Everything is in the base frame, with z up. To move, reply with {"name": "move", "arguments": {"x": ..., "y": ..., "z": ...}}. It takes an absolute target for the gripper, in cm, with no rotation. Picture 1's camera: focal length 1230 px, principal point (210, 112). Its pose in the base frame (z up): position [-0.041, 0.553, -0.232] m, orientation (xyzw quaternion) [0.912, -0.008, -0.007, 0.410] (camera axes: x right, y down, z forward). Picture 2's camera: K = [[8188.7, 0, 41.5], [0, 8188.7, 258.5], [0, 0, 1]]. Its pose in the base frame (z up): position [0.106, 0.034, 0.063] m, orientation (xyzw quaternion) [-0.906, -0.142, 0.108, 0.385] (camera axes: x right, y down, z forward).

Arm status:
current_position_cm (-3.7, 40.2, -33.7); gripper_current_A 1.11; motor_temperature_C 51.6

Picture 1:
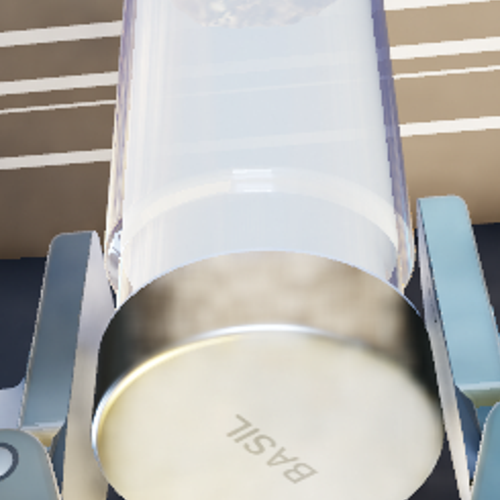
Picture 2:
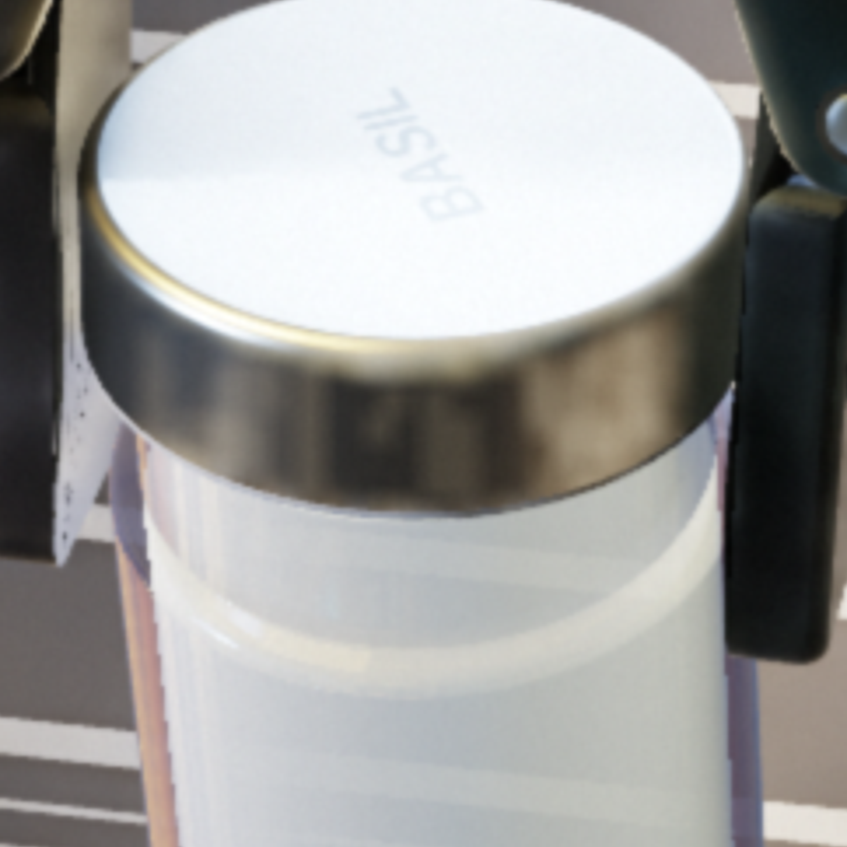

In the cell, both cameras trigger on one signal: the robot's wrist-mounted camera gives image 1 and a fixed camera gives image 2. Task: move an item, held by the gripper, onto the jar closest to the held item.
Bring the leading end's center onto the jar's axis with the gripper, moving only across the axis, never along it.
{"name": "move", "arguments": {"x": -3.7, "y": 40.4, "z": -33.7}}
